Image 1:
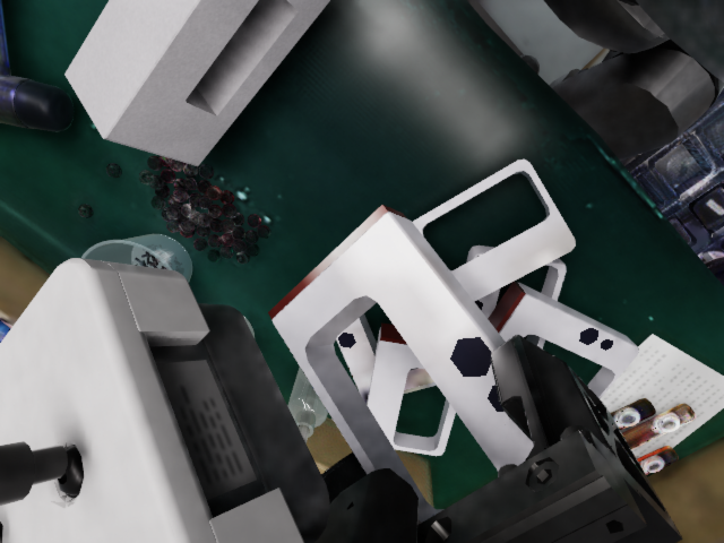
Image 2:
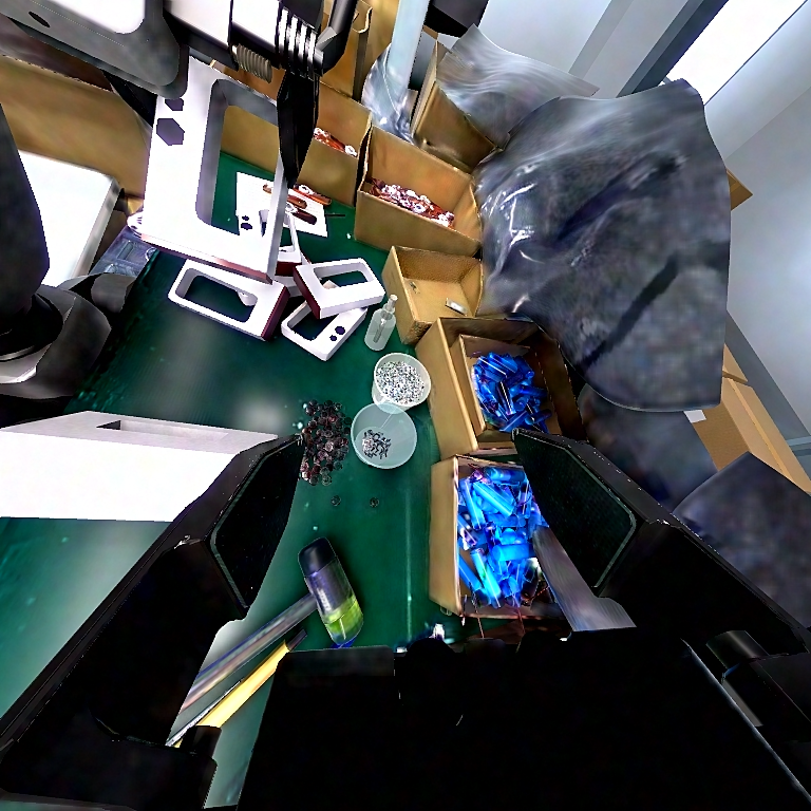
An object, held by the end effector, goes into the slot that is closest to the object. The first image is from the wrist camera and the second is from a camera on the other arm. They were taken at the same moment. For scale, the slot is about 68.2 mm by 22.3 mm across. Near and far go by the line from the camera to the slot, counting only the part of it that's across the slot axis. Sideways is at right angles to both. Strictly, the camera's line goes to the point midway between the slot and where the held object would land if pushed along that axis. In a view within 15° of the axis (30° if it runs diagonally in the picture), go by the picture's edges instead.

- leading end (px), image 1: [334, 263]
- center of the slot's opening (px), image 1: [241, 56]
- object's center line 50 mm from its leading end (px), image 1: [405, 369]
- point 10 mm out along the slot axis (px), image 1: [251, 69]
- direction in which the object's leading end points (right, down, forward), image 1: [-0.54, -0.78, 0.33]
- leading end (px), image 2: [214, 265]
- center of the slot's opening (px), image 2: [169, 430]
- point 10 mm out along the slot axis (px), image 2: [170, 417]
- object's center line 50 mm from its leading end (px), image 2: [224, 181]
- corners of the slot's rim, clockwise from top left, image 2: [94, 427], [120, 419], [228, 433], [217, 441]
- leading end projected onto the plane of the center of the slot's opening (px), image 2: [190, 439]
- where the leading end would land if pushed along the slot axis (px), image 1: [196, 74]
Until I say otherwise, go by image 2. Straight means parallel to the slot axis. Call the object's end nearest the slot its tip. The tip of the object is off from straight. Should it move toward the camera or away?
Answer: toward
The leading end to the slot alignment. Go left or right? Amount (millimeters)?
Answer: left, 11.8 mm
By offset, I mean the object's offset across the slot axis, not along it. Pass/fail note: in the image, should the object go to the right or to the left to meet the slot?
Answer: To the left
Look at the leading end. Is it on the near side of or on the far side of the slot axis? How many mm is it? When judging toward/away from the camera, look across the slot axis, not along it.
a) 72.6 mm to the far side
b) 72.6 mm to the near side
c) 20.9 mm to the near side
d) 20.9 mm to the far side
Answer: c
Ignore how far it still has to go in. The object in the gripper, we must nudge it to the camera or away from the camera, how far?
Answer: Away from the camera, 20.9 mm.
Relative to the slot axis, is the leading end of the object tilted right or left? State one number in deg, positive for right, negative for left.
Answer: 0
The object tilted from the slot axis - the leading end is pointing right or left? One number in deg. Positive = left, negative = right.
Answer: 0
